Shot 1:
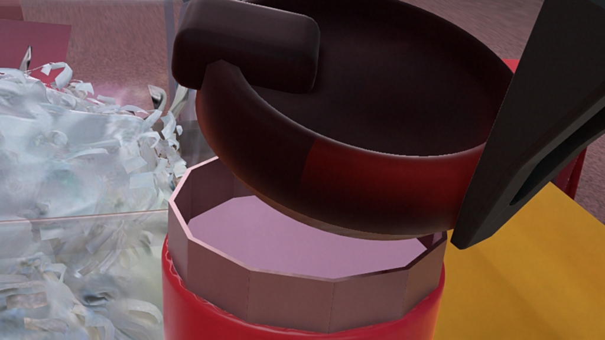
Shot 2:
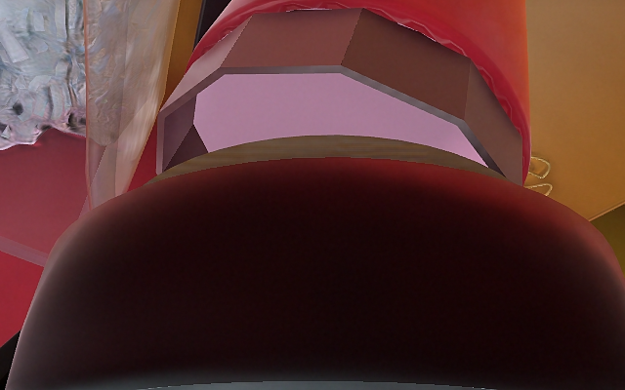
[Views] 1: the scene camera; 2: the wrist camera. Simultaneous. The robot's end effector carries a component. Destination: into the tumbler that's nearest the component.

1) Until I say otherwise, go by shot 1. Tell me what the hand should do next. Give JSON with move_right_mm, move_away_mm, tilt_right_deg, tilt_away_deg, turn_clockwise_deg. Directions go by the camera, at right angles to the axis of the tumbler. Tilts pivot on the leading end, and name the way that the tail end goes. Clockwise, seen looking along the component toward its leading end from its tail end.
{"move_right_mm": -8.8, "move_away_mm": -2.4, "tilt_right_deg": -8, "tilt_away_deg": 12, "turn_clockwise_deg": 0}
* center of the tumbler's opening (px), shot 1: (310, 202)
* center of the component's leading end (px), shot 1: (349, 146)
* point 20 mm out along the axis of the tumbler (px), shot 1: (317, 137)
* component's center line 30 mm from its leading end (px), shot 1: (377, 52)
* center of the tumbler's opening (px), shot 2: (324, 214)
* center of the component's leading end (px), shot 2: (326, 271)
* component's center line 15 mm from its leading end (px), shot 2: (326, 358)
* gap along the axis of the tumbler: 17.3 mm
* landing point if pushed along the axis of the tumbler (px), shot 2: (347, 196)
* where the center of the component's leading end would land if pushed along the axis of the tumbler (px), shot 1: (342, 202)
